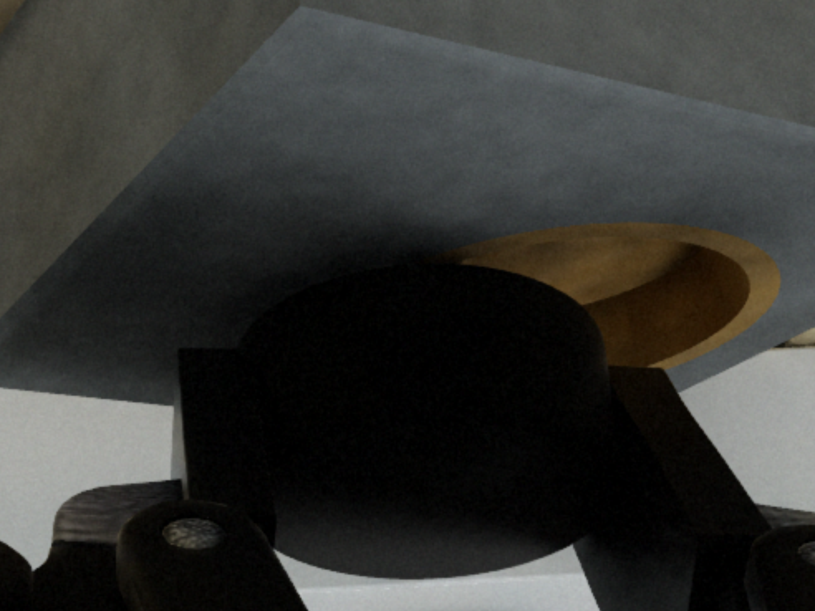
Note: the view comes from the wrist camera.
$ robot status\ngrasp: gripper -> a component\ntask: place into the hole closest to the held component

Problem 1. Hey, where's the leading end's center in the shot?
x=415, y=364
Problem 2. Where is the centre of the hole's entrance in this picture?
x=540, y=325
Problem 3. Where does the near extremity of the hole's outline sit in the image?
x=535, y=243
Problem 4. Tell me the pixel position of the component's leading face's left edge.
x=235, y=383
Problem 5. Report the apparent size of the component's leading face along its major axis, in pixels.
372 px
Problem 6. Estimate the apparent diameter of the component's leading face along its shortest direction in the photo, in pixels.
188 px
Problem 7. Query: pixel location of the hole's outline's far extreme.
x=545, y=390
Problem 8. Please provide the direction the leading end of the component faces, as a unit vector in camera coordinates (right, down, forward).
[0.02, -0.83, 0.56]
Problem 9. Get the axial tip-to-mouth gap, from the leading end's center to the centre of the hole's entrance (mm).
5.0 mm
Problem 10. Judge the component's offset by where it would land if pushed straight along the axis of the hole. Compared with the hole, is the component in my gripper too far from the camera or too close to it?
It's too close to the camera.
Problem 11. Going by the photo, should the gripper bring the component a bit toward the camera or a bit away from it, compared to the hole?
A bit away from the camera, 6.9 mm.
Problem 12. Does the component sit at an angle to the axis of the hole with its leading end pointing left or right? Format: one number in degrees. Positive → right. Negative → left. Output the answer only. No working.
3
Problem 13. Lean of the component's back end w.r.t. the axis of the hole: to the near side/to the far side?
near side
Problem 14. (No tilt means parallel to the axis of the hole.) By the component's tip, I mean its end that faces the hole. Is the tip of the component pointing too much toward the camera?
No
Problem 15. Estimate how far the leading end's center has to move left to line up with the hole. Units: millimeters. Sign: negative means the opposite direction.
-13.8
